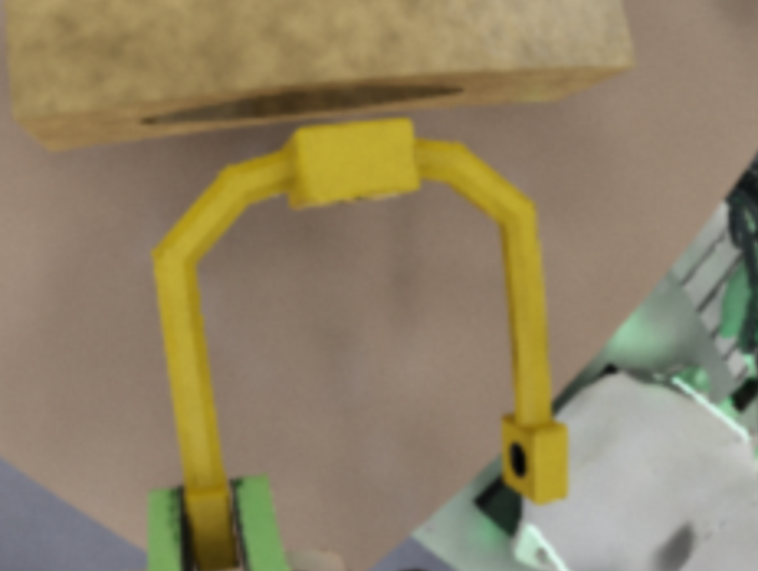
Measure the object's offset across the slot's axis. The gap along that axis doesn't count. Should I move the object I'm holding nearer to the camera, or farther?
I should move it farther.
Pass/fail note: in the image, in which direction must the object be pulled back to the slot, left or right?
Left
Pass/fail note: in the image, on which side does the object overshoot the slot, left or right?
Right
